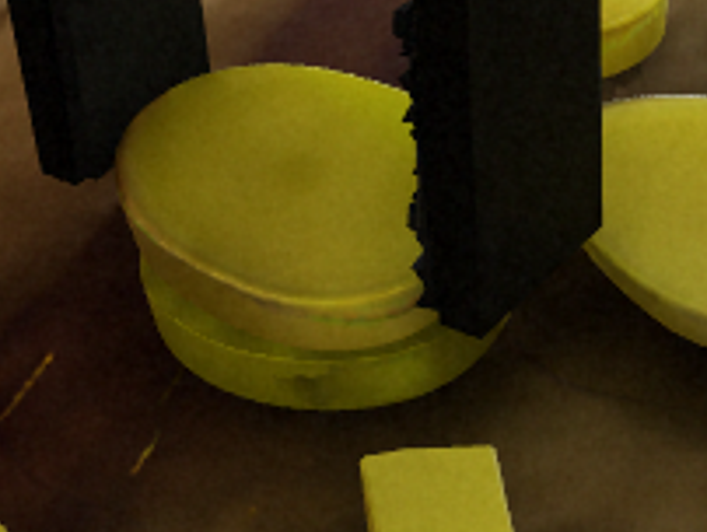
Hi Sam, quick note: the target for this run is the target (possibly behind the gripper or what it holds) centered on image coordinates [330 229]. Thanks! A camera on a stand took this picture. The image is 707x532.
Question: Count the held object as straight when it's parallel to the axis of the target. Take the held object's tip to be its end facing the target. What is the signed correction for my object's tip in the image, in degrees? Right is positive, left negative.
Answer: -2°
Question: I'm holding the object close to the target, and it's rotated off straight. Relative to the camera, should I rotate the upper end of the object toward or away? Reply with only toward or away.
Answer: away
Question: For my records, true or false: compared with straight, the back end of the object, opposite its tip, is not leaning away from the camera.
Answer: True
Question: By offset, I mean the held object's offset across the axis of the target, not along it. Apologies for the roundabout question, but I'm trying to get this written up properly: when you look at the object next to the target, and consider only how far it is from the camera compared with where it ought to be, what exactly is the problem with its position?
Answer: It's too close to the camera
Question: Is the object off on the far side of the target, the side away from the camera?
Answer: No
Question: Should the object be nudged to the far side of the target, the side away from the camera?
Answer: Yes
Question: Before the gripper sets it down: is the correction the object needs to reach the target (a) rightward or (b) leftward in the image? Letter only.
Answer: a
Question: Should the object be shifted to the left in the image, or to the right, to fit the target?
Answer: It should be shifted to the right.
